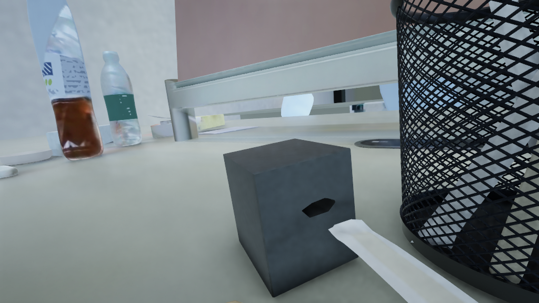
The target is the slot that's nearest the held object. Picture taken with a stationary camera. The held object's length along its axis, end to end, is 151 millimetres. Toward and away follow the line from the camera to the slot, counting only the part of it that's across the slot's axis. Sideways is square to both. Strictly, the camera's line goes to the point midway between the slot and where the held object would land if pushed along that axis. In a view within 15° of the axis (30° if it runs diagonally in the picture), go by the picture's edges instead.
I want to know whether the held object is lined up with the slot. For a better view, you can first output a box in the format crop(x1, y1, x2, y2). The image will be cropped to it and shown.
crop(240, 73, 470, 303)
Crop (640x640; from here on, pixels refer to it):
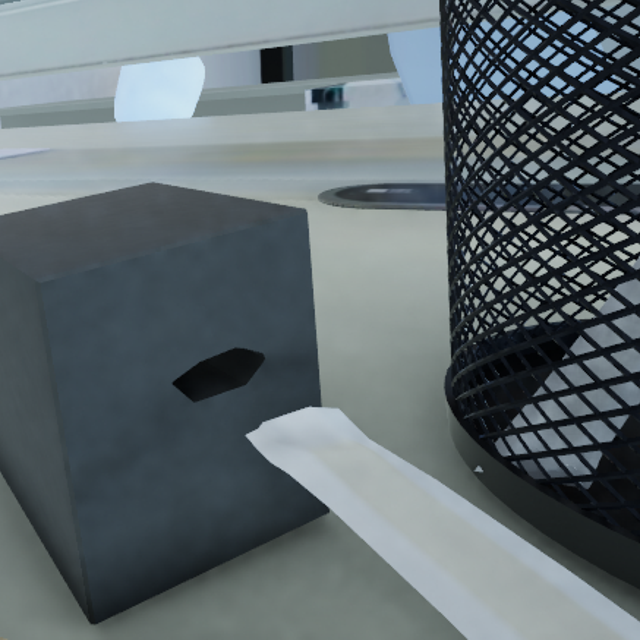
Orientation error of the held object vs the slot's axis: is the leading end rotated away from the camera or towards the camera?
away
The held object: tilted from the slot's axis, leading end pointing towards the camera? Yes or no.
no
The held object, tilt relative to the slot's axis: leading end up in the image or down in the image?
up
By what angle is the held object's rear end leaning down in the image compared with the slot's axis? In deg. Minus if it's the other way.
+6
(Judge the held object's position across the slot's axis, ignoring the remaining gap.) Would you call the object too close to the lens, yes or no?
Yes
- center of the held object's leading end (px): (289, 421)
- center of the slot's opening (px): (220, 373)
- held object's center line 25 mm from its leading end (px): (506, 600)
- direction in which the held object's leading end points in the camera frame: [-0.26, -0.16, 0.95]
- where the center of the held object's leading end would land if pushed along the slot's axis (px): (208, 372)
